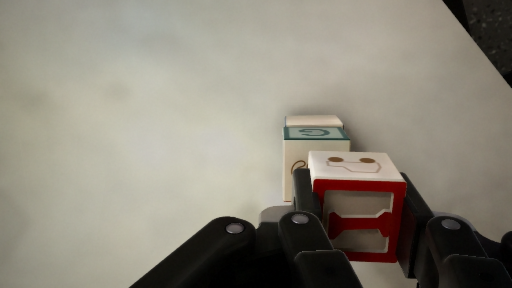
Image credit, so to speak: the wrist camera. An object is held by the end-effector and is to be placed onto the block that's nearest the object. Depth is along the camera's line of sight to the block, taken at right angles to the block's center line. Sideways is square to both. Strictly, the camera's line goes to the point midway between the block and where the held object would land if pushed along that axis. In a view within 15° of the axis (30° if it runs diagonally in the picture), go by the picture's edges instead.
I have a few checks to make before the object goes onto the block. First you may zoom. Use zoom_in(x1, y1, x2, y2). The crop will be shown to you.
zoom_in(250, 68, 470, 288)
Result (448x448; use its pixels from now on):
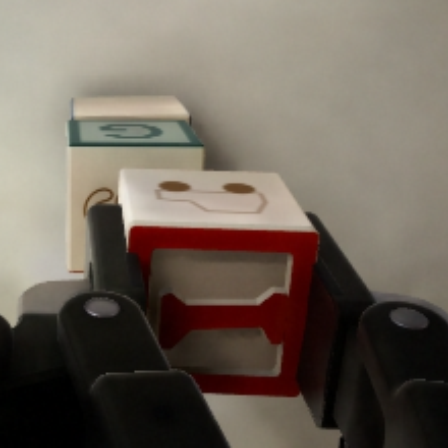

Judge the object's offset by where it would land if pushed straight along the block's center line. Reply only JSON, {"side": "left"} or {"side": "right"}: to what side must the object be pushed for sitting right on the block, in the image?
{"side": "left"}

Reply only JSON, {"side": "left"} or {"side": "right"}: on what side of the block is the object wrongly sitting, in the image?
{"side": "right"}

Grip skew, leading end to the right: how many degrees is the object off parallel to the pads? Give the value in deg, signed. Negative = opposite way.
2.2

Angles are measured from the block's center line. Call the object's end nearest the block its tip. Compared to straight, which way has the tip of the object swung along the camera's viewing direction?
Toward the camera

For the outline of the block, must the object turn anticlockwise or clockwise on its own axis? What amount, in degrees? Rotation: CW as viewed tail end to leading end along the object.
Anticlockwise, 1.3 deg

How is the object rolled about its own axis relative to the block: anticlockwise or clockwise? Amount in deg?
Clockwise, 1.3 deg

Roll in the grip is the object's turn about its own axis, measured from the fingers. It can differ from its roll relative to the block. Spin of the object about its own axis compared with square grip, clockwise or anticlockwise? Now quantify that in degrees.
Anticlockwise, 1.2 deg

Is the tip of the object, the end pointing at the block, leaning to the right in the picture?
Yes

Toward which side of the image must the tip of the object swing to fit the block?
Left
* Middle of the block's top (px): (135, 210)
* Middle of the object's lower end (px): (193, 242)
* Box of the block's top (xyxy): [66, 143, 206, 276]
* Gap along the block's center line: 25 mm
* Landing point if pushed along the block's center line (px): (177, 205)
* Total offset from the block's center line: 9 mm
